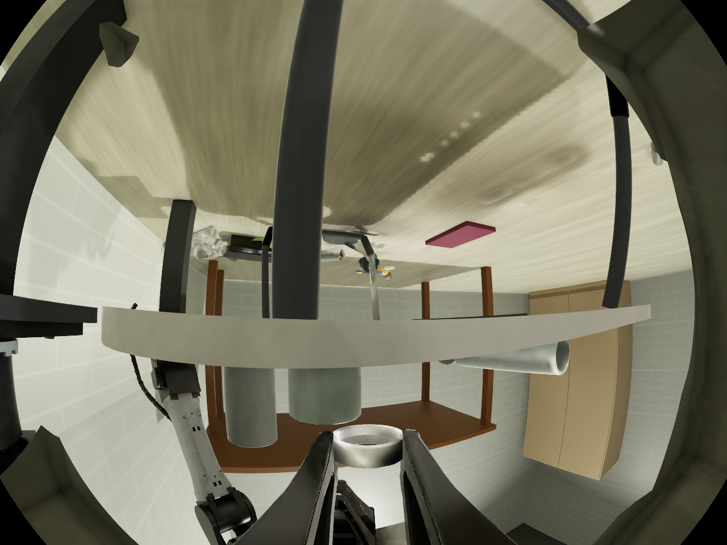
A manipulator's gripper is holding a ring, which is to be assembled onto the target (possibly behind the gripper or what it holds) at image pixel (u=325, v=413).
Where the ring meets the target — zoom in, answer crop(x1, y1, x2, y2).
crop(280, 245, 580, 545)
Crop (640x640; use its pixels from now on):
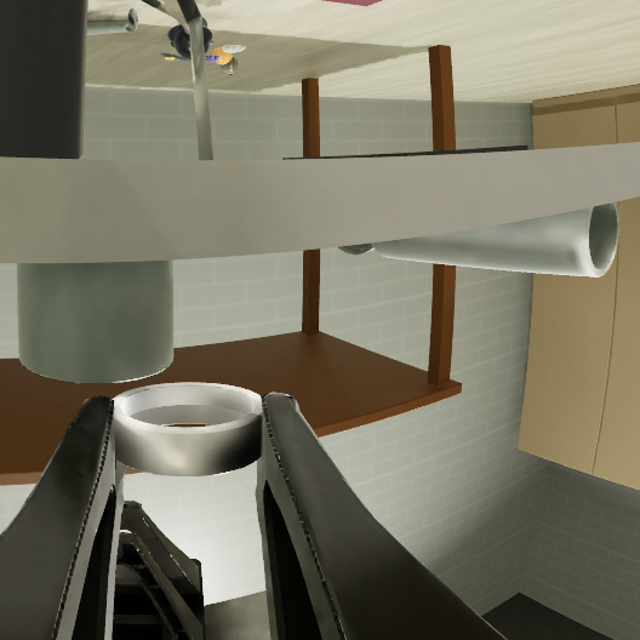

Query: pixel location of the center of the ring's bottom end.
(187, 403)

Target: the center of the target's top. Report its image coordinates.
(96, 358)

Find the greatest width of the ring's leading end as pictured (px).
160 px

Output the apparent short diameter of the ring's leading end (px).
50 px

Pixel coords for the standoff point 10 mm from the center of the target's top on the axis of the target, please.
(97, 411)

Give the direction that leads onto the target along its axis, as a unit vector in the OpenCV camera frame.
[0.00, -0.99, 0.17]

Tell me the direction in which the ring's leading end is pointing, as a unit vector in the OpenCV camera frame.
[-0.01, -0.97, 0.23]

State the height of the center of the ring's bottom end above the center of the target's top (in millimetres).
7 mm

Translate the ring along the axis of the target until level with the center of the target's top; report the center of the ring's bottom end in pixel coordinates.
(187, 366)

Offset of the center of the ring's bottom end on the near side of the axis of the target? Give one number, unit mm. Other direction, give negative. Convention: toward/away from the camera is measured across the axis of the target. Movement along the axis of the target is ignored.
4

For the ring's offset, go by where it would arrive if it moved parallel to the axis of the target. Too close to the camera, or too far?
Too close.

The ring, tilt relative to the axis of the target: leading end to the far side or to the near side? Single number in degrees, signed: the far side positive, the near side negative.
3

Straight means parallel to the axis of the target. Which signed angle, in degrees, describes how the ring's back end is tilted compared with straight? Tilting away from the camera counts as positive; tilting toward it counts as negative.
-3°
